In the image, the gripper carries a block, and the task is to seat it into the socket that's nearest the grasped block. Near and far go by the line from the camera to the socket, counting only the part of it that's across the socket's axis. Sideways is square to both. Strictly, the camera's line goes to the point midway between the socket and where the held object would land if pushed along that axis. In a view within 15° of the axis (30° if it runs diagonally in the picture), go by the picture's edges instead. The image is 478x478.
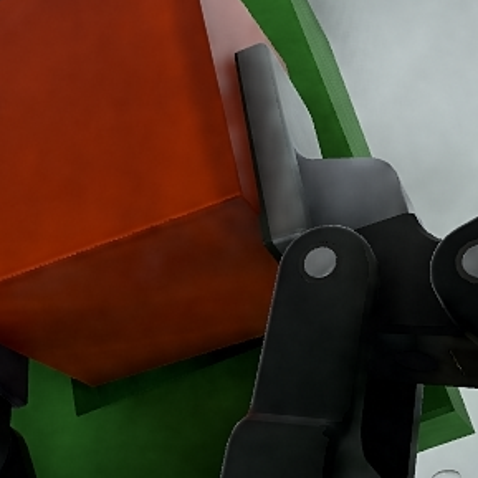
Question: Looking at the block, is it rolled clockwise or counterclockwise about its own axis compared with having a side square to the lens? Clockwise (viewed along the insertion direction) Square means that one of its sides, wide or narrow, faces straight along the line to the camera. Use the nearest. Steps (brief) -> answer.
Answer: Across its leading end, its midline runs from (79, 260) to (317, 175)
Square to the camera, that would run from (106, 321) to (278, 119)
So it's rolled about 34° clockwise
Answer: Clockwise
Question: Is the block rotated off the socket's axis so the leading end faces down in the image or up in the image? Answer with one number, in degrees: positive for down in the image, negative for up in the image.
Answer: -1
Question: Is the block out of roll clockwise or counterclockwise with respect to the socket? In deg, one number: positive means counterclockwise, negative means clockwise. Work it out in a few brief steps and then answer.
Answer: Across its leading end, its midline runs from (79, 260) to (317, 175)
Matched to the socket, that would run from (81, 268) to (314, 166)
So it's rolled about 4° clockwise
Answer: -4
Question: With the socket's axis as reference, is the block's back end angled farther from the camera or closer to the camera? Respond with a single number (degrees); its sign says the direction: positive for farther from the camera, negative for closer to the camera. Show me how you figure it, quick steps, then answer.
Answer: Leading end at (193, 219)
50 mm back along its center line: (56, 100)
If it were straight, that would be at (55, 92)
The difference has a component of 5.5 px closer to the camera
At about 4.61 px/mm, that's 5.5 / 4.61 = 1.2 mm
Its back end leans asin(1.2 / 50) = 1° that way, so its leading end points farther from the camera
Answer: -1
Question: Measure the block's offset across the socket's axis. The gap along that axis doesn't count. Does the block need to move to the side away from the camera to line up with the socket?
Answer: Yes
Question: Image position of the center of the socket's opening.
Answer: (171, 238)
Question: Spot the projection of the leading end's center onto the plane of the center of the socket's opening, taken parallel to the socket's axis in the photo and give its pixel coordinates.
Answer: (203, 229)
